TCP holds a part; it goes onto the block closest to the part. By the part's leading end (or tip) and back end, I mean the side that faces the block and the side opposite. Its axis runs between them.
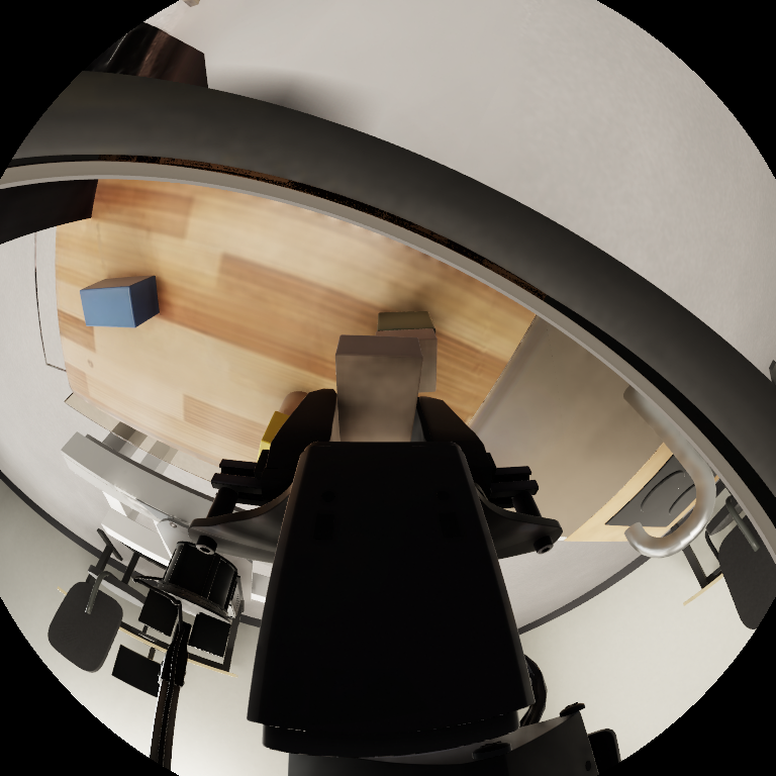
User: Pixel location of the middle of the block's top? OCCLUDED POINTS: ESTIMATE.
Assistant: (407, 368)
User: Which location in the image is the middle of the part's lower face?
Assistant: (376, 399)
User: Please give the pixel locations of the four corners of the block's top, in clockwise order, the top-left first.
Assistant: (374, 341), (438, 338), (436, 392), (378, 395)
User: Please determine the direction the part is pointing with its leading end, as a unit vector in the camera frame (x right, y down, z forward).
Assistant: [-0.03, -0.59, 0.80]
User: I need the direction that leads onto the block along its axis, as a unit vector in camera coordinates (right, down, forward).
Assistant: [-0.01, -0.53, 0.85]
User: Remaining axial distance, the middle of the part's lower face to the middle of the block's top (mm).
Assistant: 25 mm
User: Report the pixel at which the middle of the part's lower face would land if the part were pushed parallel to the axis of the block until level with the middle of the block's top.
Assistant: (377, 370)
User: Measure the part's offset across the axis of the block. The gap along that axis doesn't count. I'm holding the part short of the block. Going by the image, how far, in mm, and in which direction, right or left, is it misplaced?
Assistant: 15 mm, left
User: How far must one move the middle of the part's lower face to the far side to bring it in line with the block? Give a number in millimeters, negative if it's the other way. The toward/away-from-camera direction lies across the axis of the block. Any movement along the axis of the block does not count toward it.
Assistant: 0
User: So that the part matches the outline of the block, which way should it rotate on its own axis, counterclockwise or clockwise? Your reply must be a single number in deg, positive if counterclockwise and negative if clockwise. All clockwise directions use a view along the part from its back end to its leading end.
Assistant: +6
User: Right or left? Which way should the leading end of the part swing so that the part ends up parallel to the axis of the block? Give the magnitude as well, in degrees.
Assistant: Right, 1°
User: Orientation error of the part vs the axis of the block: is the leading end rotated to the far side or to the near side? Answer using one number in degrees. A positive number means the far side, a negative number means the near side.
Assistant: -5
